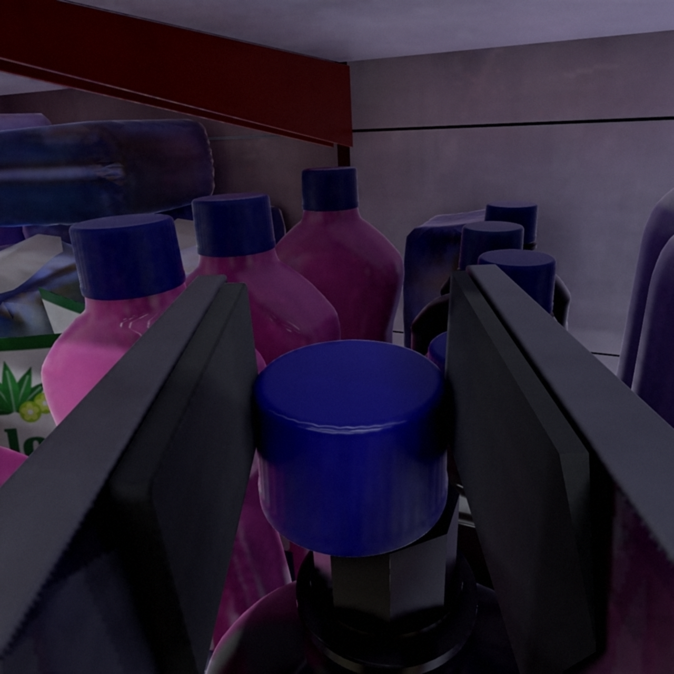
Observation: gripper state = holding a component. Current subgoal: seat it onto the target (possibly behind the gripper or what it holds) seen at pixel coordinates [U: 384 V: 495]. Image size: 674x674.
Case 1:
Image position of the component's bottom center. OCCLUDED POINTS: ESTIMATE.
(352, 485)

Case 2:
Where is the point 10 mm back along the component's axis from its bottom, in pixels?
(350, 430)

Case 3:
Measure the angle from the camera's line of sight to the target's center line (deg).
50

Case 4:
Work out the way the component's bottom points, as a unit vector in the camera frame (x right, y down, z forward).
[0.04, 0.92, 0.40]

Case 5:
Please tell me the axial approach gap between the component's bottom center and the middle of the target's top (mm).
1.9

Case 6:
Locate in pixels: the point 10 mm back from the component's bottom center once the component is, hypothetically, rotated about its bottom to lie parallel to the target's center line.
(350, 429)

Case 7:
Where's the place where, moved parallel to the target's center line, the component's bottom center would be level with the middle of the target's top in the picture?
(353, 494)

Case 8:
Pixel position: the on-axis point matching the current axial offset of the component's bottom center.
(384, 485)

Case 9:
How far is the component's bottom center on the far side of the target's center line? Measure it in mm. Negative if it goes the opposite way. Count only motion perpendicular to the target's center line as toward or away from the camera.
0.1

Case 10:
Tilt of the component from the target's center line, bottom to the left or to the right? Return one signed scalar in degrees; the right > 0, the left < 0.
0

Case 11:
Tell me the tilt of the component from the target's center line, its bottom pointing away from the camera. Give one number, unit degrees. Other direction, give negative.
1
